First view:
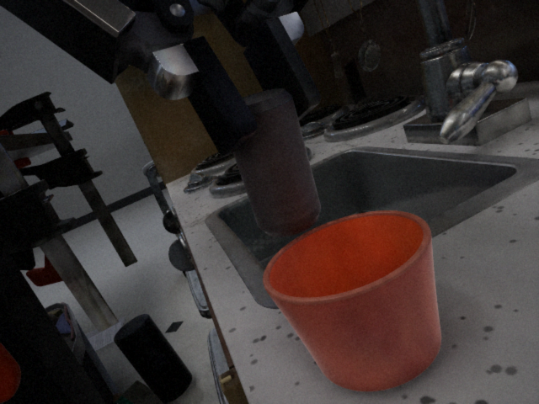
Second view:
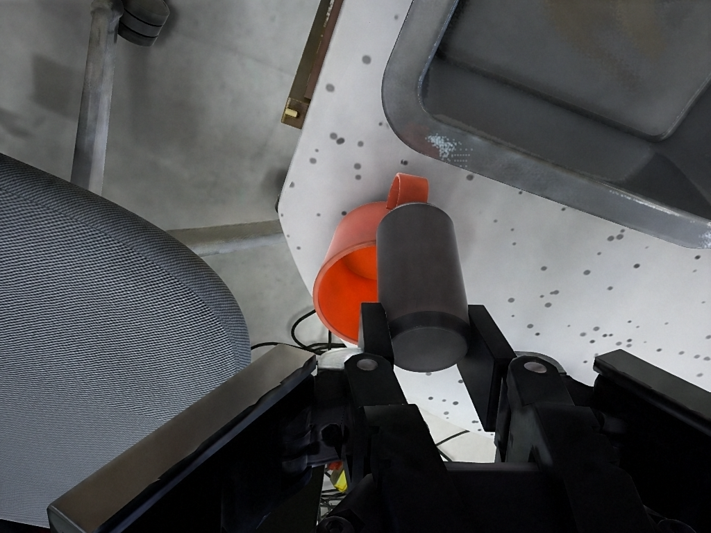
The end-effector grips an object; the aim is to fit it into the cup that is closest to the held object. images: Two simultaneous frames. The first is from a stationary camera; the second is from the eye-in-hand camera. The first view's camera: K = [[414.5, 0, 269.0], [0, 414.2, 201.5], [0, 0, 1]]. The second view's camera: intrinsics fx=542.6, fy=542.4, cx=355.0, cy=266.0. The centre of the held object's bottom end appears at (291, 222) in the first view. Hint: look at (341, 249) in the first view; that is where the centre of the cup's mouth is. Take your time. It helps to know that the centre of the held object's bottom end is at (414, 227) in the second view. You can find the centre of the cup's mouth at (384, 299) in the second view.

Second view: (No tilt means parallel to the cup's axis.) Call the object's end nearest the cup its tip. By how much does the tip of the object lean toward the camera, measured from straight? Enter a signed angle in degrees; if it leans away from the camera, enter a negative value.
9°

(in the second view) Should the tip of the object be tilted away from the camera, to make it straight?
Yes

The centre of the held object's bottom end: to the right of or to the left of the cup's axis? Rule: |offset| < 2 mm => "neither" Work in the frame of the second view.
Right

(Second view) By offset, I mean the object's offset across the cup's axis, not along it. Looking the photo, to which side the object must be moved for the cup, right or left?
Left

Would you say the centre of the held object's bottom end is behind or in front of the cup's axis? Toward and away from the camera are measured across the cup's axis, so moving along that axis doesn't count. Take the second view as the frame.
In front

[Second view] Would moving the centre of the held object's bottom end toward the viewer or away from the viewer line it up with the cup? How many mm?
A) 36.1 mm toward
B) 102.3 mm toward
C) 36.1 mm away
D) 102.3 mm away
C
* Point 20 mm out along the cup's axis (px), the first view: (321, 196)
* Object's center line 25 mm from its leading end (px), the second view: (419, 278)
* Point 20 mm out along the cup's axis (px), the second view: (385, 334)
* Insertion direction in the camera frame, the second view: [0.01, -0.61, 0.79]
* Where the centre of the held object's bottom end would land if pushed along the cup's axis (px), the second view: (413, 222)
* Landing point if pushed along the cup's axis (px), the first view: (293, 228)

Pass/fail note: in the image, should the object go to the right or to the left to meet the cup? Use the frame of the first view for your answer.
To the right

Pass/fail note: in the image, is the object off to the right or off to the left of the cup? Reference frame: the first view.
Off to the left
